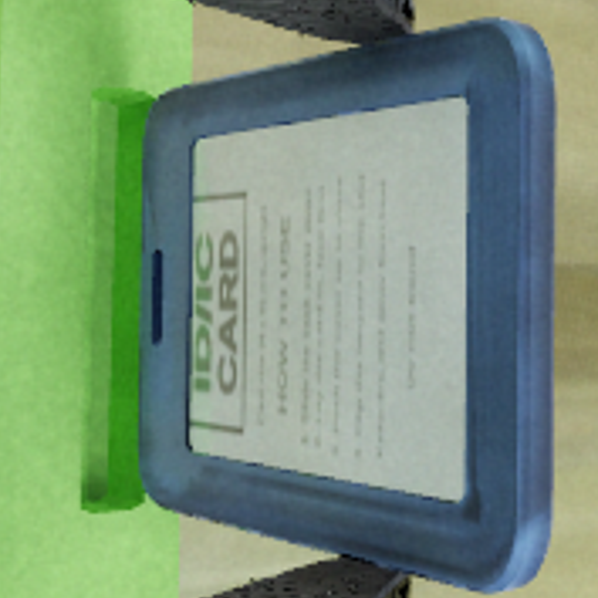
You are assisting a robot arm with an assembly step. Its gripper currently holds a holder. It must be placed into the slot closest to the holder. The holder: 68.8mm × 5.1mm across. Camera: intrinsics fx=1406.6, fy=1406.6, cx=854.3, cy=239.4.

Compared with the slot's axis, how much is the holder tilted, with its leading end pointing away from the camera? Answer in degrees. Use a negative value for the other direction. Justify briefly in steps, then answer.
If it were straight, the holder would be seen about 22° from end-on
It's seen about 21° from end-on
Its tail end leans 22 - 21 = 1° closer to the camera, so its leading end points farther from the camera
Answer: 1
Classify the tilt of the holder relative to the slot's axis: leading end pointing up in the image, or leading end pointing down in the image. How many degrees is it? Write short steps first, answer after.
Leading end at x=153, y=297
50 mm back along its center line: x=294, y=299
If it were straight, that would be at x=297, y=292
The difference has a component of 7.5 px down in the image
At about 6.92 px/mm, that's 7.5 / 6.92 = 1.1 mm
Its tail end leans asin(1.1 / 50) = 1° that way, so its leading end points up in the image
Answer: 1° up
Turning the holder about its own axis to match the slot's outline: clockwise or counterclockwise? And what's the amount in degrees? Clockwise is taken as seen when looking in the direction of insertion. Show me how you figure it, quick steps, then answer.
Across its leading end, its midline runs from x=150, y=477 to x=156, y=119
Matched to the slot, that would run from x=147, y=477 to x=159, y=119
So it's rolled about 1° counterclockwise
Answer: 1° clockwise
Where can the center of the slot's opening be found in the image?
x=118, y=298
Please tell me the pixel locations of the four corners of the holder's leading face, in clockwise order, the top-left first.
x=140, y=117, x=171, y=120, x=166, y=475, x=135, y=478
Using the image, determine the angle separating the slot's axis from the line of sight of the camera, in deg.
21
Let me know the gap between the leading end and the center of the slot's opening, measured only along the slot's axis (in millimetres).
15.5
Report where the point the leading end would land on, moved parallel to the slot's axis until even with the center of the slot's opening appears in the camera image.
x=117, y=298
